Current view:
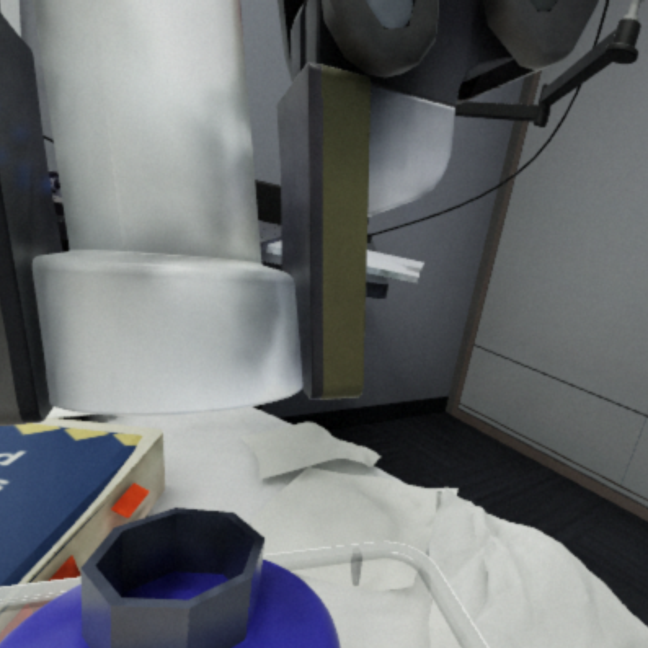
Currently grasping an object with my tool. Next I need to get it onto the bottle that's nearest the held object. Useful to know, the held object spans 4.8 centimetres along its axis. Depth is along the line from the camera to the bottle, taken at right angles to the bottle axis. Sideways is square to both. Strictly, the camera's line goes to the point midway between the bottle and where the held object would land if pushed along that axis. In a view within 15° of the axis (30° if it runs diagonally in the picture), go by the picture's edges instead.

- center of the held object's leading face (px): (189, 388)
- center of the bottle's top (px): (182, 551)
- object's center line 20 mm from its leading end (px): (177, 226)
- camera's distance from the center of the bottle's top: 8.4 cm
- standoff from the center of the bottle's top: 26 mm
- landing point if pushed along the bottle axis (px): (179, 553)
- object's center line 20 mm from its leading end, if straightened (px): (198, 229)
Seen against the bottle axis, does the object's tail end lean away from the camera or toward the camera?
away
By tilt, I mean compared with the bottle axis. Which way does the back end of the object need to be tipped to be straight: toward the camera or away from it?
The back end needs to be tipped toward the camera.
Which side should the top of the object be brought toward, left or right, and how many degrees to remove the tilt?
Right, 6.3°
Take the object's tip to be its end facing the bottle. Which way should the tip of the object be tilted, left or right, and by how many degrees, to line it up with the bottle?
Left, 6.3 degrees
